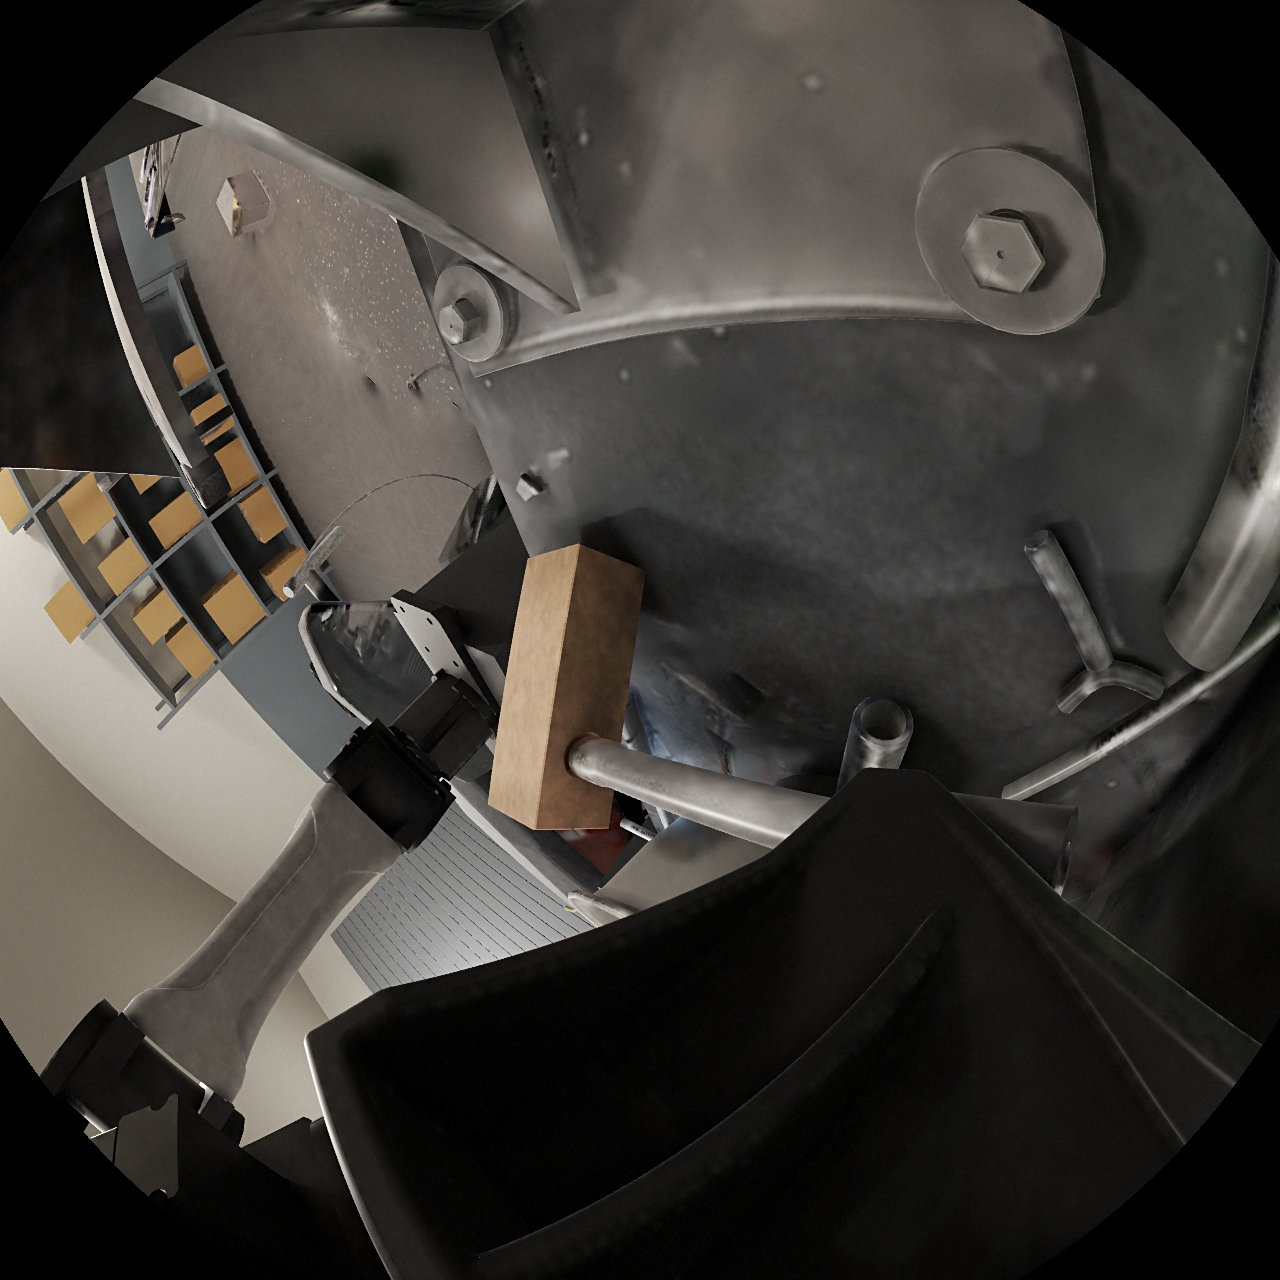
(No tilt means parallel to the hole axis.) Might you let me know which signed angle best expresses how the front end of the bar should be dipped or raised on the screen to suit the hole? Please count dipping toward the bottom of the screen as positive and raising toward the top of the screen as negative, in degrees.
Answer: +2.0°
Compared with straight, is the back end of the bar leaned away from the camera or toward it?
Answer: Toward the camera
